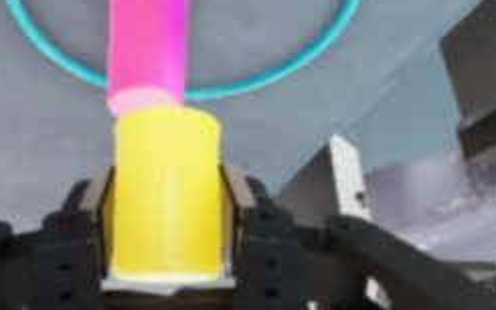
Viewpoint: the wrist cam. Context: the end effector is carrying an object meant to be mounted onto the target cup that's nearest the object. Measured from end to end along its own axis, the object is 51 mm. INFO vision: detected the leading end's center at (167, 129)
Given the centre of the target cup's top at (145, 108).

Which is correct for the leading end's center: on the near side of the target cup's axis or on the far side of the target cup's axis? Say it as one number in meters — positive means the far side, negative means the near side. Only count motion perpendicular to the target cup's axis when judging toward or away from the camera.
-0.0019

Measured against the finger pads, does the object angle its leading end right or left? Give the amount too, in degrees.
1° right

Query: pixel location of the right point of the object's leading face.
(219, 130)

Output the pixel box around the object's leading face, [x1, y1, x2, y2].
[115, 105, 219, 148]

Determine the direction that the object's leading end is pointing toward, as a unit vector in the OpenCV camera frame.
[0.00, -0.93, 0.36]

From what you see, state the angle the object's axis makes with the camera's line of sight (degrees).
66

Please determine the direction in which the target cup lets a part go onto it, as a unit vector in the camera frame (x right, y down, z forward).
[0.01, -0.91, 0.42]

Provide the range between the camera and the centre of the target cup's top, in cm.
16.6 cm

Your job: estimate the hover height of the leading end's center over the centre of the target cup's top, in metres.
0.0094

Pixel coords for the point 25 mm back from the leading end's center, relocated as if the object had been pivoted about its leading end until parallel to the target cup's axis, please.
(166, 195)

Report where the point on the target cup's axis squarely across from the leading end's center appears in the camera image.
(144, 131)

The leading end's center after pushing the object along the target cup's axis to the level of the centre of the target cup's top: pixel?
(167, 106)
